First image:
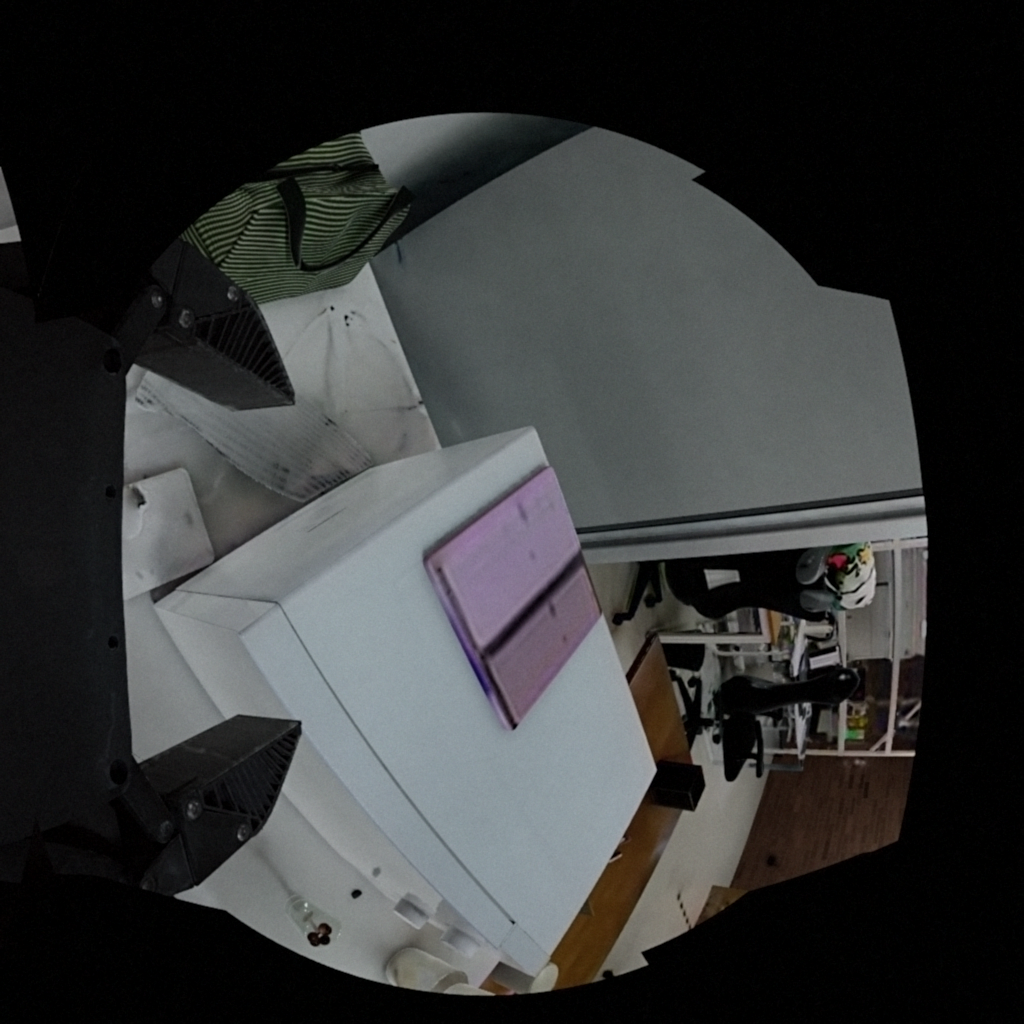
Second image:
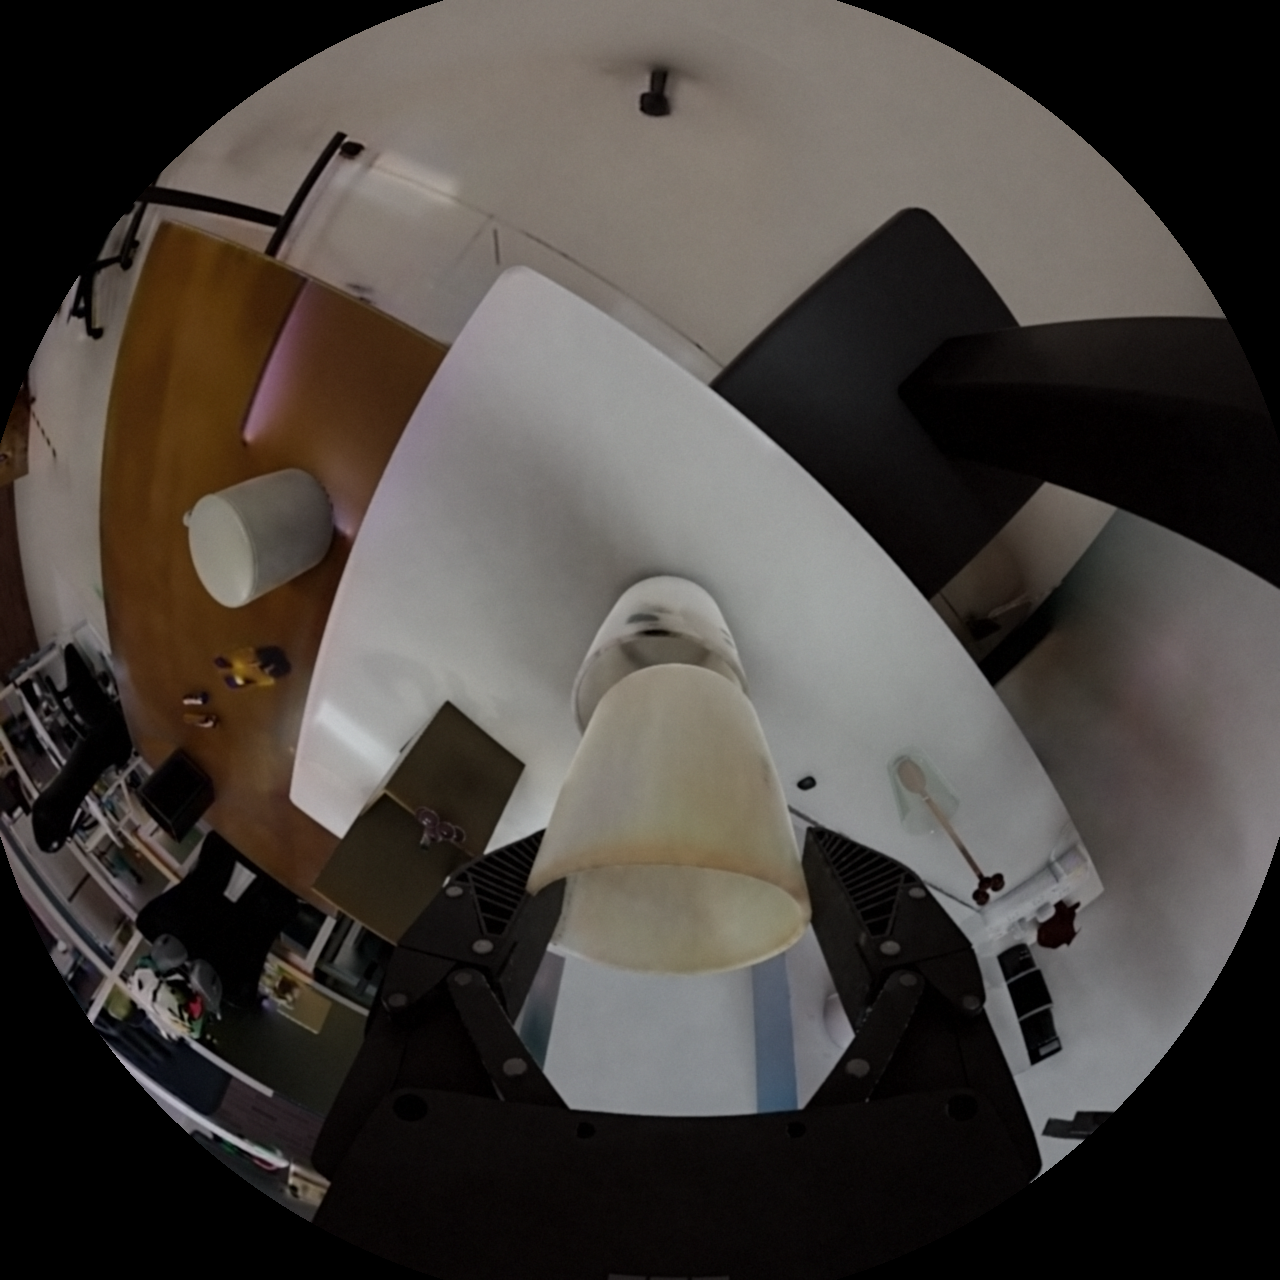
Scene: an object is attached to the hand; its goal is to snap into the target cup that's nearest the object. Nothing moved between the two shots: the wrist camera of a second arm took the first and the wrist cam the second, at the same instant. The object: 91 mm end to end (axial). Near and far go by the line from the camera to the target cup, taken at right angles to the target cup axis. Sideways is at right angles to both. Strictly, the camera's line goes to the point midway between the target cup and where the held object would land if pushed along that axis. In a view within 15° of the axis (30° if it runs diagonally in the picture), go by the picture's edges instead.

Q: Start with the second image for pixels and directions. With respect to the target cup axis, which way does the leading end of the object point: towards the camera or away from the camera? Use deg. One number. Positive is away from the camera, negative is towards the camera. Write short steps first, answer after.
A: Leading end at (675, 727)
50 mm back along its center line: (671, 823)
If it were straight, that would be at (672, 819)
The difference has a component of 4.8 px away from the camera
At about 1.89 px/mm, that's 4.8 / 1.89 = 2.5 mm
Its back end leans asin(2.5 / 50) = 3° that way, so its leading end points towards the camera
Final answer: -3

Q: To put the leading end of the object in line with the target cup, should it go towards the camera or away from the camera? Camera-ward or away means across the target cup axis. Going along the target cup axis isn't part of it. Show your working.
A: The second image: leading end at (675, 727), target cup at (660, 713)
The first image: leading end at (451, 1002), target cup at (448, 994)
Let g be the gap along the axis, d the offset away from the second image's camera, and s the offset to the right in the second image
s ≈ 6.7 mm
In the second image it looks 5.5 mm out along the axis: 0.59 g + 0.8 d - 0.02 s = 5.5
In the first image it looks 10.9 mm out along the axis: 0.84 g - 0.31 d - 0.44 s = 10.9
Solving: g = 15.0 mm, d = -4.0 mm
Final answer: Away
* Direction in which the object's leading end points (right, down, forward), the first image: [-0.78, 0.14, 0.61]
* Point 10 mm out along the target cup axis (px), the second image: (659, 727)
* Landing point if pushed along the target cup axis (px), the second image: (676, 706)
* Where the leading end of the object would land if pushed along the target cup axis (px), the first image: (443, 997)

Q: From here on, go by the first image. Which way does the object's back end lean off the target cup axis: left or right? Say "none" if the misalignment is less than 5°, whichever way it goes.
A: none

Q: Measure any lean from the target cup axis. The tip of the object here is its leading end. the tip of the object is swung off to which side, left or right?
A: left

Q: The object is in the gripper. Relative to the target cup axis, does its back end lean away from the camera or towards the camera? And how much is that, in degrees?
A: Towards, 1°
